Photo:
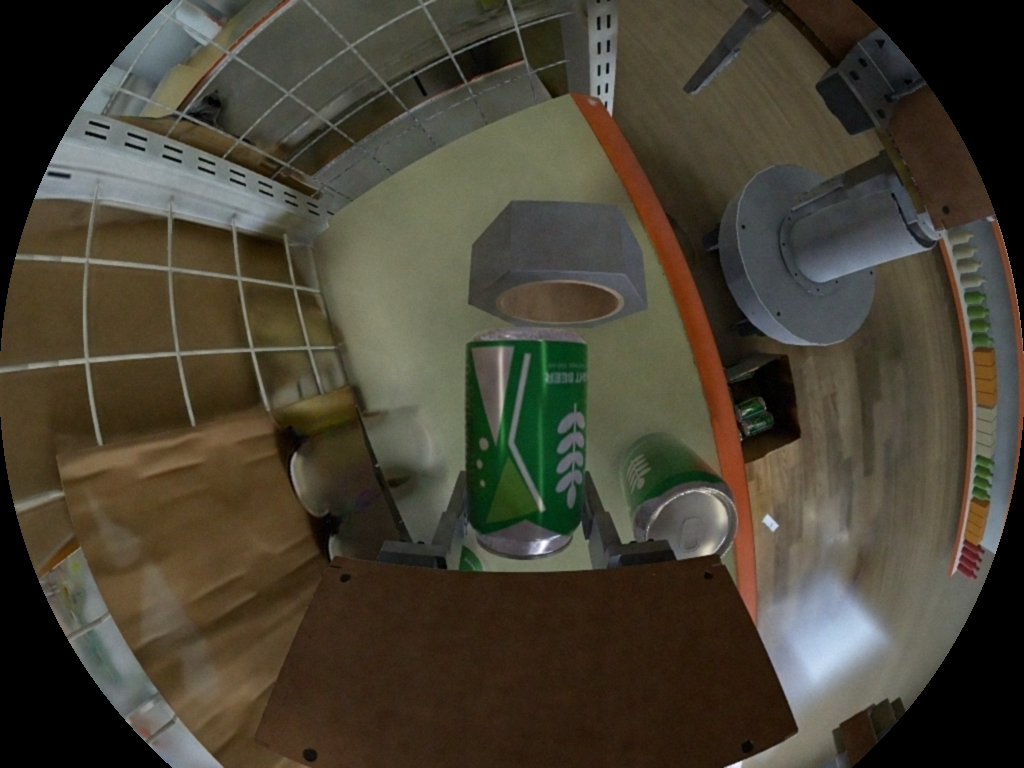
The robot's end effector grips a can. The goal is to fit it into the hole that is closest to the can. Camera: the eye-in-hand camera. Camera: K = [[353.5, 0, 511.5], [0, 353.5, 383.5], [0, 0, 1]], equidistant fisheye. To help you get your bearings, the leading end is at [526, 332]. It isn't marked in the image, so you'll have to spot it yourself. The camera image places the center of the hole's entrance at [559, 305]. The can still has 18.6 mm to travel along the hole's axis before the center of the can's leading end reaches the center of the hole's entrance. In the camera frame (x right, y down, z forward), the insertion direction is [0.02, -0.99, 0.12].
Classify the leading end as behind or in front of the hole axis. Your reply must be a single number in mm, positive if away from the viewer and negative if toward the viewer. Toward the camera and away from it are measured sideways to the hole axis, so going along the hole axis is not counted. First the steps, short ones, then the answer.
Leading end at [526, 332], hole at [559, 305]
Gap along the axis ≈ 18.6 mm
Pushed straight in, it lands at [527, 298]
Its miss has a component of 7.3 px toward the viewer
Scale that way ≈ 0.64 px/mm
Offset = 7.3 / 0.64 = 11.4 mm
So: -11.4
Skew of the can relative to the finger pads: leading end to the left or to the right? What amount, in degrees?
0 deg
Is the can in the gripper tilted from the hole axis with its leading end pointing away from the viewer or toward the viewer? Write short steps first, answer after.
If it were straight, the can would be seen about 75° from end-on
It's seen about 85° from end-on
Its back end leans 85 - 75 = 10° away from the viewer, so its leading end points toward the viewer
So: toward
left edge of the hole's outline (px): [501, 305]
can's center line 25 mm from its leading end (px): [526, 381]
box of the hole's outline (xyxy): [501, 282, 618, 322]
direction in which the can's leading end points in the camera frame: [0.01, -1.00, -0.05]
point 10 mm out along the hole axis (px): [560, 322]
